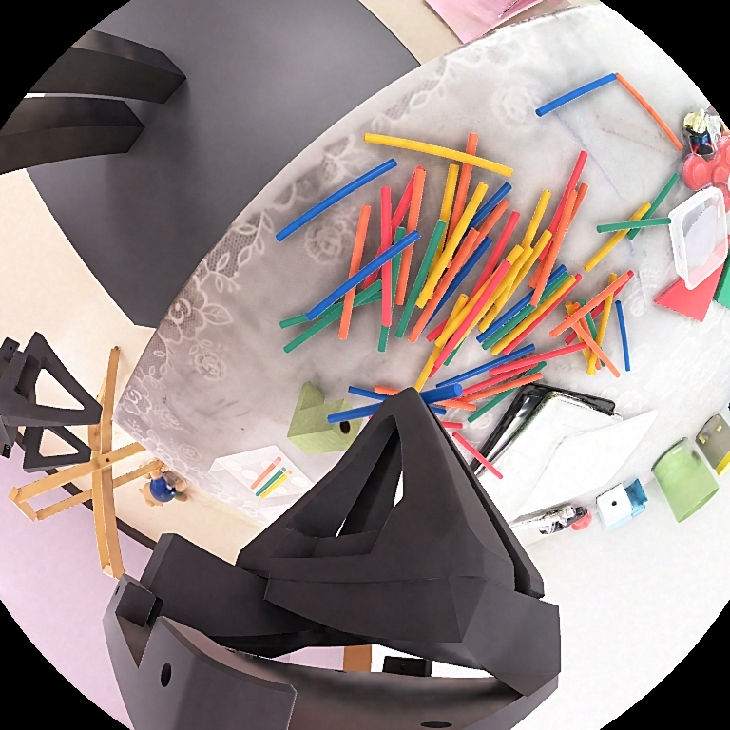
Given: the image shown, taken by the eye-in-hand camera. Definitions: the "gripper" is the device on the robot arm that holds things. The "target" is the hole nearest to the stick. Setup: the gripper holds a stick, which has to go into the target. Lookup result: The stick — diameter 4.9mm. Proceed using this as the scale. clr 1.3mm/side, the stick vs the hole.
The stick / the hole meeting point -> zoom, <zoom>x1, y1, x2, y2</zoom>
<zoom>280, 350, 390, 460</zoom>
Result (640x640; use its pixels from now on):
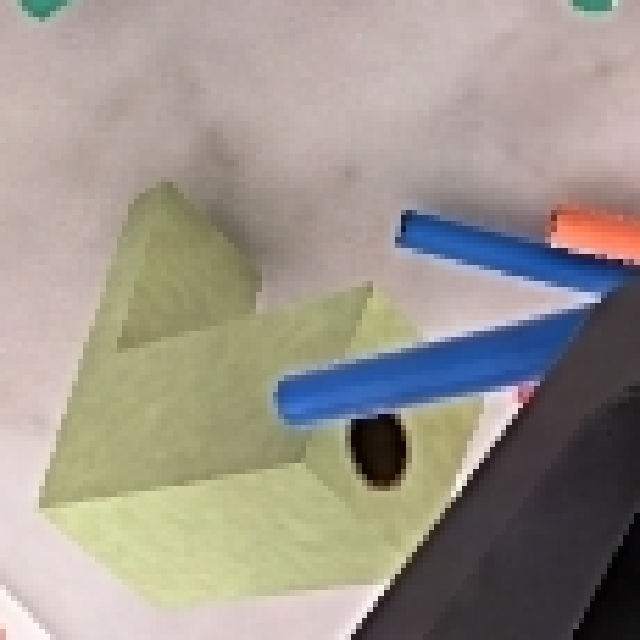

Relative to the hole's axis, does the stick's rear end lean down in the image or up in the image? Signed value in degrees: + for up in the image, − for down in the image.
-1

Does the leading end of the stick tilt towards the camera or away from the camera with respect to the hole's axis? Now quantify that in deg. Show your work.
If it were straight, the stick would be seen about 46° from end-on
It's seen about 35° from end-on
Its rear end leans 46 - 35 = 11° towards the camera, so its leading end points away from the camera
Answer: away, 11°

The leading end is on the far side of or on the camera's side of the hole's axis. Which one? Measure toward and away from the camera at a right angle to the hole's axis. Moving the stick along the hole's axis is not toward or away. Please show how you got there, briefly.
Leading end at (295, 401), hole at (378, 444)
Gap along the axis ≈ 0.5 mm
Pushed straight in, it lands at (291, 401)
Its miss has a component of 76.4 px towards the camera
Scale that way ≈ 7.62 px/mm
Offset = 76.4 / 7.62 = 10.0 mm
Answer: camera's side

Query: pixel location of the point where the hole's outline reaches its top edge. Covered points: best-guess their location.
(370, 404)

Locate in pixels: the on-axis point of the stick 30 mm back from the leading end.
(523, 352)

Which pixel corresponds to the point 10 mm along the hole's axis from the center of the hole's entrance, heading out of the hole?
(463, 428)

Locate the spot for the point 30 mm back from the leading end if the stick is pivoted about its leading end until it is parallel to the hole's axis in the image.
(575, 337)
